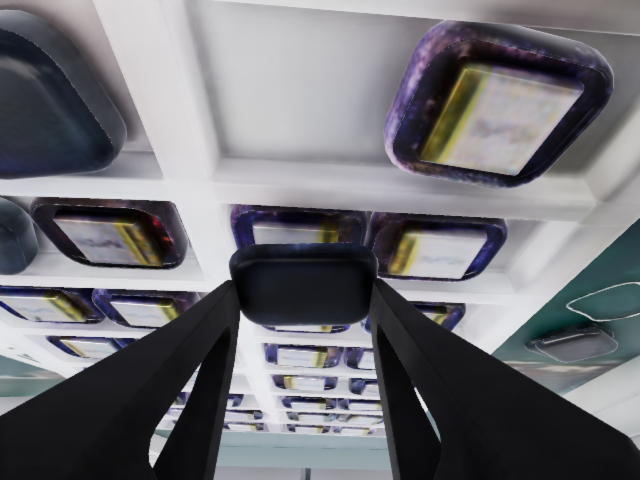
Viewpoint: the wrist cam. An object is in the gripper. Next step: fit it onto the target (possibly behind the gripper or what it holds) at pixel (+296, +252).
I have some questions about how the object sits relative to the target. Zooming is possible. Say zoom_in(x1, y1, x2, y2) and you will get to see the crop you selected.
zoom_in(200, 140, 440, 380)
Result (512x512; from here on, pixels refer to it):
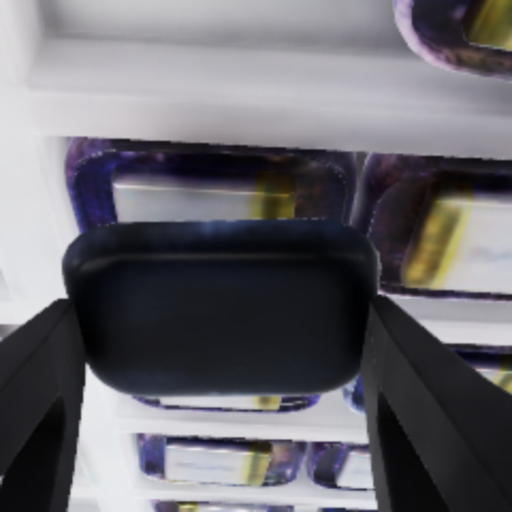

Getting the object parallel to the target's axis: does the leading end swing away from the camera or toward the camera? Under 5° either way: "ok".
toward

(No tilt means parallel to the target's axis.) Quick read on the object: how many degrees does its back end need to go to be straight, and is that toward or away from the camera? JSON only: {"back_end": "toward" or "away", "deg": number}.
{"back_end": "away", "deg": 11}

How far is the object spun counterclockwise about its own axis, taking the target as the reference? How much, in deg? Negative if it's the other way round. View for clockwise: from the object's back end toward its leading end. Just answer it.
4

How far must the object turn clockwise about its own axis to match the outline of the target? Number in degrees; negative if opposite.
4

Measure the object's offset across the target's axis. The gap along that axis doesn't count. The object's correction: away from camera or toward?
Away from the camera.

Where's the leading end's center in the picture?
[224, 312]

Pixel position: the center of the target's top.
[204, 239]

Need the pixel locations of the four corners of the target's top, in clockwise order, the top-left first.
[108, 185], [297, 193], [286, 286], [126, 279]

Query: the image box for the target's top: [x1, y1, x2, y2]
[108, 185, 297, 286]

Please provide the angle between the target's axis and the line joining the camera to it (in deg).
54°

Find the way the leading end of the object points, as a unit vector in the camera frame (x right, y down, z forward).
[0.00, -0.66, 0.75]

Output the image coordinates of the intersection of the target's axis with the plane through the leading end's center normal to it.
[198, 321]
